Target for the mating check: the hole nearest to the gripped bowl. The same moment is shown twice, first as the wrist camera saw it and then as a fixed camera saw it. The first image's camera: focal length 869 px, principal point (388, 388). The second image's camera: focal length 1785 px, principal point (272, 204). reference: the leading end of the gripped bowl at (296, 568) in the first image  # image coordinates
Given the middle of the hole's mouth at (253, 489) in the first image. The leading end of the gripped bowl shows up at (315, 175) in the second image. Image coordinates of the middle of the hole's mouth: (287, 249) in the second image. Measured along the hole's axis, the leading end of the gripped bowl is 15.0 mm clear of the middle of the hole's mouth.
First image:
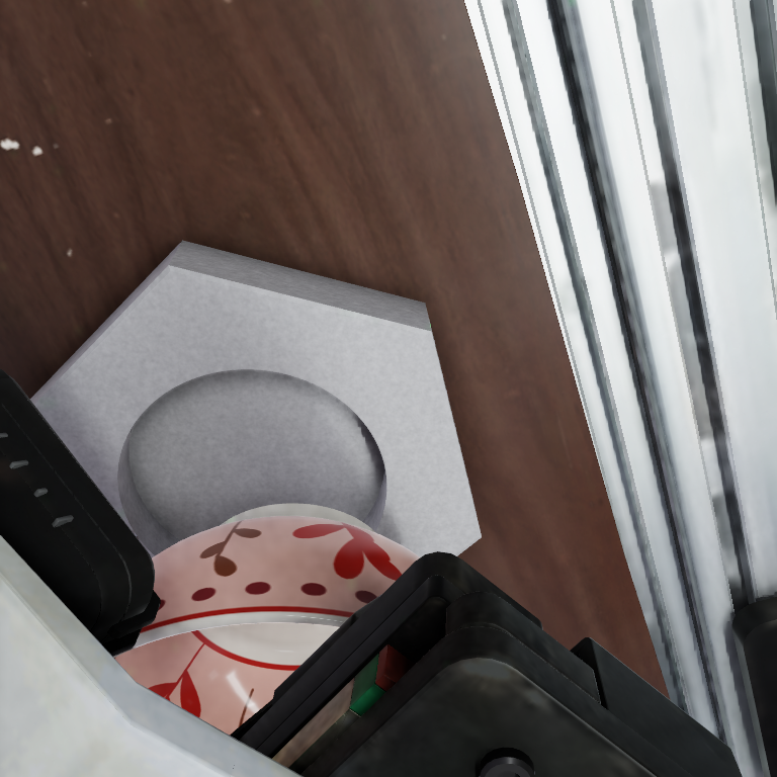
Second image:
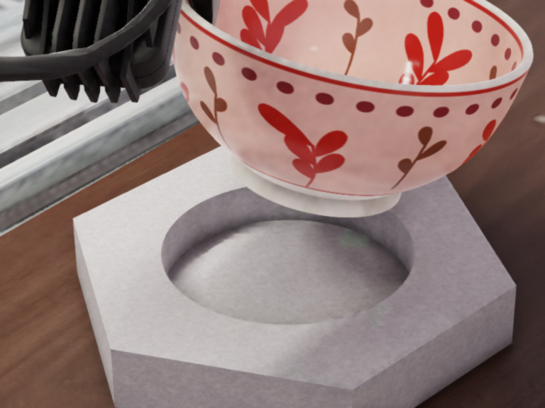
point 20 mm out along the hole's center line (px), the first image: (246, 529)
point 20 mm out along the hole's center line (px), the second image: (287, 195)
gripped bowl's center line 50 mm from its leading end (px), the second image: (348, 30)
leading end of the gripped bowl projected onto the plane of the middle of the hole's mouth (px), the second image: (315, 215)
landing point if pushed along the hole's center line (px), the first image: (298, 537)
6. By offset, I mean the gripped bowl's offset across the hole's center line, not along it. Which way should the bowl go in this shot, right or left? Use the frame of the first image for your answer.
It should go left.
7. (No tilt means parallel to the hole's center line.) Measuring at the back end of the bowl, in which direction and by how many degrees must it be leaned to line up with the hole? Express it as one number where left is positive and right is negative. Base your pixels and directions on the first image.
+2°
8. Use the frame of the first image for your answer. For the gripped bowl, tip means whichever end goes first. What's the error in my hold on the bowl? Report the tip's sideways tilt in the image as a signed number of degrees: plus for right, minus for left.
-2°
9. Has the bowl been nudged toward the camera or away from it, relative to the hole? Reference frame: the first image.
Away from it
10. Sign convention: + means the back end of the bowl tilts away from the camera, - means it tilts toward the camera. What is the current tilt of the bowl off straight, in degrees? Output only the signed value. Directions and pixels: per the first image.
+13
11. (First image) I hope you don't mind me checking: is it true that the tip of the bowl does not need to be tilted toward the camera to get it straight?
Yes
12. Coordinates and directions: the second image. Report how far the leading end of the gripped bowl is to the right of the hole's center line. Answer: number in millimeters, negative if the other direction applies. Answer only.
8.7
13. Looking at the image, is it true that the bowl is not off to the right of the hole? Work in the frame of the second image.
No
